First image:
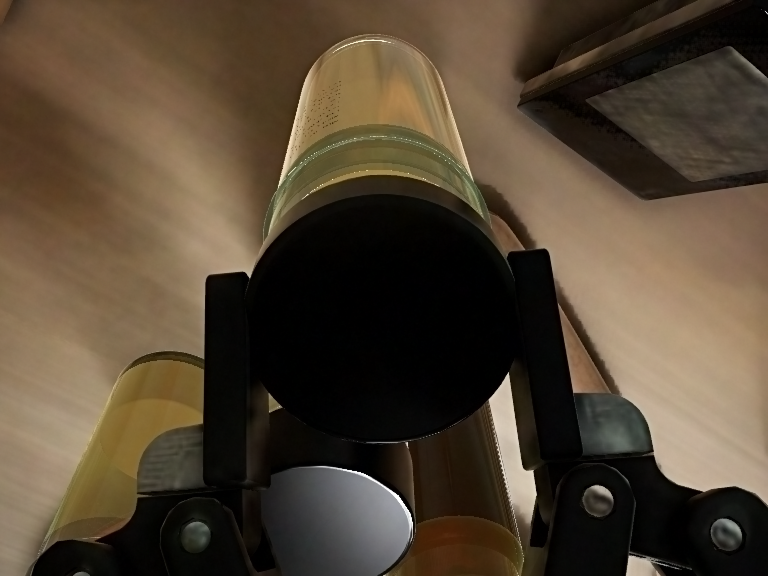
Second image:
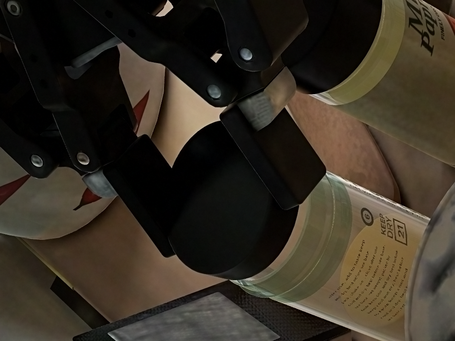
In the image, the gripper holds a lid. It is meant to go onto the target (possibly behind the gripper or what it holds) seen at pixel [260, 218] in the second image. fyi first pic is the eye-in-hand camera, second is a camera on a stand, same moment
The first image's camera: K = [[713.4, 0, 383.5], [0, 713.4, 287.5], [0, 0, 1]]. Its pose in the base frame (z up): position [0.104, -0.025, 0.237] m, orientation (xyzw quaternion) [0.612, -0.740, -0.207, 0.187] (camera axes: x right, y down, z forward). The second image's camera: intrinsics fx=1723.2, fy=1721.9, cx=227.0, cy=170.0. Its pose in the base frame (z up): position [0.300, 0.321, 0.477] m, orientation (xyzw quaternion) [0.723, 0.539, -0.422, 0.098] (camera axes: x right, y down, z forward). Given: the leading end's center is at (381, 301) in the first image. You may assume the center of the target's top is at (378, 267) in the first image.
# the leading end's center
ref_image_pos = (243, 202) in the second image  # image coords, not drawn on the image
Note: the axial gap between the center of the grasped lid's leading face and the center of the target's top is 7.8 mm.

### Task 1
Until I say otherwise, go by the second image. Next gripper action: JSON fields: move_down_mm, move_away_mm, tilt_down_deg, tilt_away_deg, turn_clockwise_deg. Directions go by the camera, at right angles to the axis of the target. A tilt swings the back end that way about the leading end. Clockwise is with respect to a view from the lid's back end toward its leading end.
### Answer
{"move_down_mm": 2.7, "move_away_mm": -2.0, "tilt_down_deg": -7, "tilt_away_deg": 5, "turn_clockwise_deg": 0}
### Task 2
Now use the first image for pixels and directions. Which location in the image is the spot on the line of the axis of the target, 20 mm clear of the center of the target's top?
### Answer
(380, 324)
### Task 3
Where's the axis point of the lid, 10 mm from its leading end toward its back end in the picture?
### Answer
(382, 324)
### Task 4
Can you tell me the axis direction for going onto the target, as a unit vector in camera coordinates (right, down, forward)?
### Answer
[-0.02, -0.53, 0.84]
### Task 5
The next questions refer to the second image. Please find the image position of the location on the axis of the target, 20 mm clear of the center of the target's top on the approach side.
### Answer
(216, 200)
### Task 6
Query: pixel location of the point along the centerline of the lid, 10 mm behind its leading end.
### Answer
(221, 197)
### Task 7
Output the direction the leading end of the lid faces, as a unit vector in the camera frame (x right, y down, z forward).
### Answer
[0.71, 0.17, 0.69]
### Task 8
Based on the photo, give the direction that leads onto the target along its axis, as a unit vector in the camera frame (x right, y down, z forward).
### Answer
[0.72, 0.31, 0.62]
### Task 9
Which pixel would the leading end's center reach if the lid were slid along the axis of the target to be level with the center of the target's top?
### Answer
(259, 209)
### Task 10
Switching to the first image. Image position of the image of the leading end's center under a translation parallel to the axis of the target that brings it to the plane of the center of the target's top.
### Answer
(381, 280)
